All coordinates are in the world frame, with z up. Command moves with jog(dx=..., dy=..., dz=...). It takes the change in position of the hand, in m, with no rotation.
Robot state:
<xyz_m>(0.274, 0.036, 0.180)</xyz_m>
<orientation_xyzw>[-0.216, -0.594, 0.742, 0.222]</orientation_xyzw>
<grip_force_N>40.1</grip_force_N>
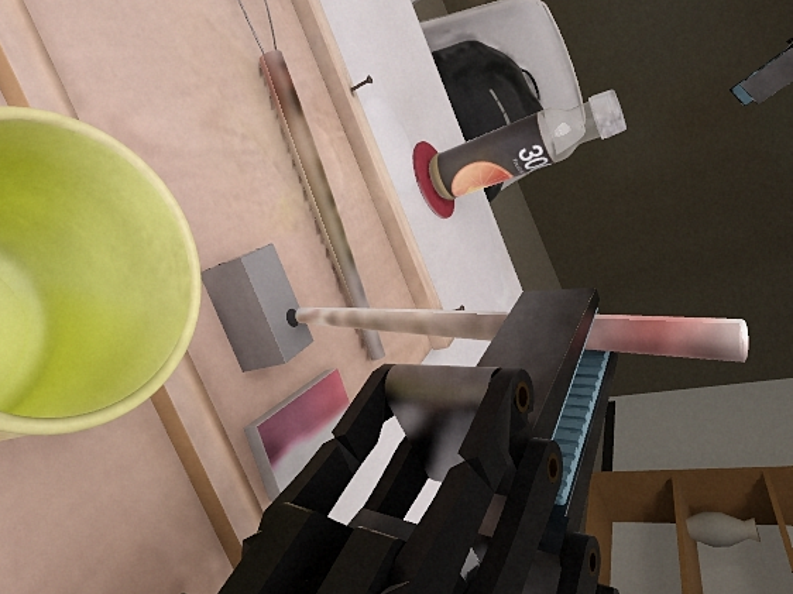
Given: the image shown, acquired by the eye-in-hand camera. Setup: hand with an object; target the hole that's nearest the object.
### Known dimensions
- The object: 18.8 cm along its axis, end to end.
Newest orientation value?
[-0.216, -0.594, 0.742, 0.222]

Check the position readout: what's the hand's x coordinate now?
0.274 m
